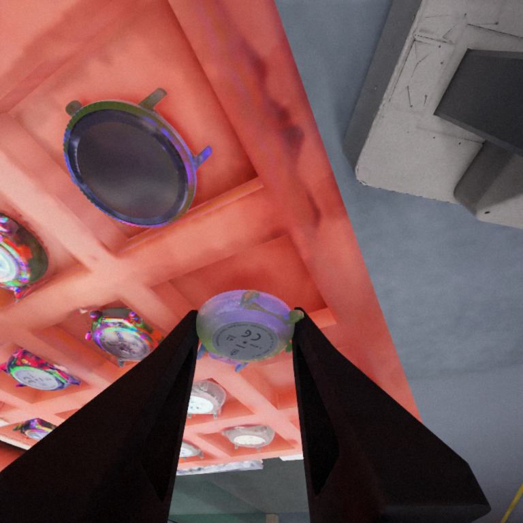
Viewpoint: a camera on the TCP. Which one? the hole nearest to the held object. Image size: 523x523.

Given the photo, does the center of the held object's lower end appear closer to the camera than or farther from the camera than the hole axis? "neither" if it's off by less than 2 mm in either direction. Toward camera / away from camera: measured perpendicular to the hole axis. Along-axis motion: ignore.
neither
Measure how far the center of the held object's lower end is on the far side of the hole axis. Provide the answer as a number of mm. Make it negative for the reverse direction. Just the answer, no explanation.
0.9
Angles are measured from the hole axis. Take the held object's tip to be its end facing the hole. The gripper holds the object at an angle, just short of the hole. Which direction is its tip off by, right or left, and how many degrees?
Left, 3 degrees
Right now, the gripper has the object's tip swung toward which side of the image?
Left
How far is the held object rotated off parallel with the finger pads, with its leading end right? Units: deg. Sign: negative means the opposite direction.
0
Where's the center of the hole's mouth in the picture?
[246, 306]
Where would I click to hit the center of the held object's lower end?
[245, 320]
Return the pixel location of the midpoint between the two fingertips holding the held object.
[245, 318]
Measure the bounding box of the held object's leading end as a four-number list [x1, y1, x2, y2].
[197, 286, 293, 347]
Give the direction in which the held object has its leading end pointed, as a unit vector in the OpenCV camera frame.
[-0.01, -0.64, 0.77]
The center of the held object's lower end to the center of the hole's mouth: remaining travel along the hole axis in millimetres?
7.5 mm
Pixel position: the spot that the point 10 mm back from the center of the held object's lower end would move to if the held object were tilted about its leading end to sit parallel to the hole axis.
[243, 339]
